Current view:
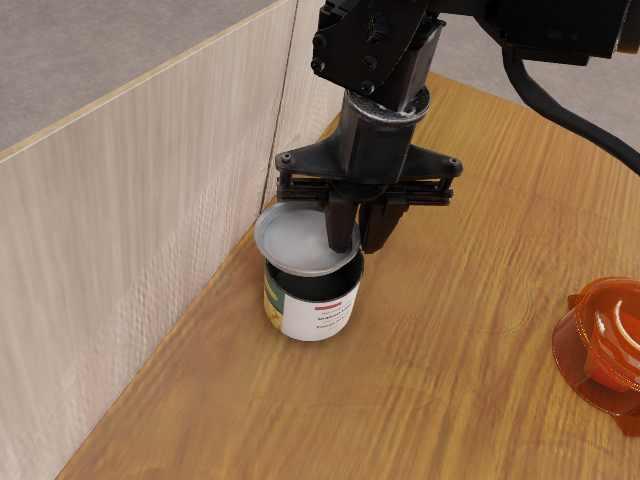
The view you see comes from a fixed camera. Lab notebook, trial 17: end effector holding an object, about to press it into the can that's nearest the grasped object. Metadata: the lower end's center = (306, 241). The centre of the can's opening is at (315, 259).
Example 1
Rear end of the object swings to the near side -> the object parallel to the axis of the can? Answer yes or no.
Yes

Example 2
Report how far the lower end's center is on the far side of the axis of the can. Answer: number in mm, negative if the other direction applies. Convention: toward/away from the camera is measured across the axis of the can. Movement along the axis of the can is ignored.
3

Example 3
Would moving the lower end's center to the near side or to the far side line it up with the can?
Near side

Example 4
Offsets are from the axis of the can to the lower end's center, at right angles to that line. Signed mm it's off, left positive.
7 mm

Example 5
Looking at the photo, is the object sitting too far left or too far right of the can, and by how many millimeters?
Too far left, 7 mm

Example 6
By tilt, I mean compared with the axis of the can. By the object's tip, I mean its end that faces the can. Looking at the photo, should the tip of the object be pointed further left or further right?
It should be pointed further left.

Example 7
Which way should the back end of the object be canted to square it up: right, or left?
It should be canted right.

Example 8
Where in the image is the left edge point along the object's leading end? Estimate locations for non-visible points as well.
(260, 236)

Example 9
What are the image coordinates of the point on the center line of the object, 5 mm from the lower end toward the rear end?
(307, 236)

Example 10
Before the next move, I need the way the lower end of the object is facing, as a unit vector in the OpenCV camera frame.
[-0.08, 0.71, 0.70]

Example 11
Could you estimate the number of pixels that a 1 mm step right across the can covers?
1.5

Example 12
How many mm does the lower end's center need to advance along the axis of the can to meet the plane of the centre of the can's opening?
14 mm

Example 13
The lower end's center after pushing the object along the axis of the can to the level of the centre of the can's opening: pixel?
(305, 254)

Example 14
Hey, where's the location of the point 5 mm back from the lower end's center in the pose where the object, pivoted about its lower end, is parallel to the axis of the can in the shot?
(307, 237)

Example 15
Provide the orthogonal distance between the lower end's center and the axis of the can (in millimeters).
7 mm
